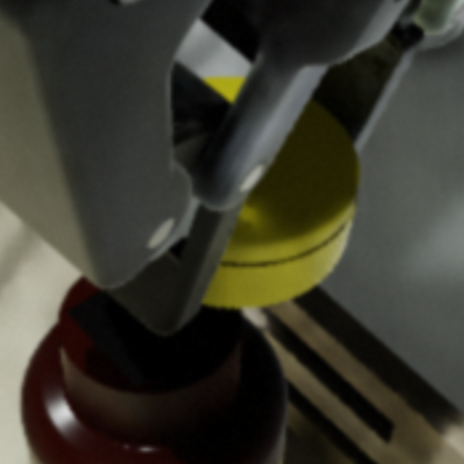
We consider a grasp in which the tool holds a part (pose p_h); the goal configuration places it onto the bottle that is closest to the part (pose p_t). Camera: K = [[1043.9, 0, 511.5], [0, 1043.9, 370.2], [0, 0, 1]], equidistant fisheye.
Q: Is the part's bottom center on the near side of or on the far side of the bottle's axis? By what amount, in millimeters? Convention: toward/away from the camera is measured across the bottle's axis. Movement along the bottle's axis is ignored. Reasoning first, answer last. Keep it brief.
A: Bottom at (230, 214), bottle at (149, 318)
Gap along the axis ≈ 14.6 mm
Pushed straight on, it lands at (227, 274)
Its miss has a component of 43.7 px to the far side
Scale that way ≈ 4.31 px/mm
Offset = 43.7 / 4.31 = 10.1 mm
Answer: Far side, 10.1 mm
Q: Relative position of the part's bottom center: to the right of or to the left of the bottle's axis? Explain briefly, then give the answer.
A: Bottom at (230, 214), bottle at (149, 318)
Gap along the axis ≈ 14.6 mm
Pushed straight on, it lands at (227, 274)
Its miss has a component of 77.0 px right
Scale that way ≈ 5.69 px/mm
Offset = 77.0 / 5.69 = 13.5 mm
Answer: Right
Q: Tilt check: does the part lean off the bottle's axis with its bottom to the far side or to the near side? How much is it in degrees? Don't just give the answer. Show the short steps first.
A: If it were straight, the part would be seen about 46° from end-on
It's seen about 44° from end-on
Its rear end leans 46 - 44 = 2° to the near side, so its bottom points to the far side
Answer: Far side, 2°
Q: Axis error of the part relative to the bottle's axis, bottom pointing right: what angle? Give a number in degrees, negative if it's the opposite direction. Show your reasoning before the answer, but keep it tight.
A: Bottom at (230, 214)
10 mm back along its center line: (237, 172)
If it were straight, that would be at (233, 170)
The difference has a component of 4.0 px right
At about 6.18 px/mm, that's 4.0 / 6.18 = 0.6 mm
Its rear end leans asin(0.6 / 10) = 3° that way, so its bottom points left
Answer: -3
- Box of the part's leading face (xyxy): [111, 133, 346, 309]
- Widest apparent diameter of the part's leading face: 236 px
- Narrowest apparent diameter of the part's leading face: 174 px
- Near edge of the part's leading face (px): (231, 309)
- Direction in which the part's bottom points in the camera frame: [-0.31, 0.57, 0.76]
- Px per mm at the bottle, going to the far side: 4.5
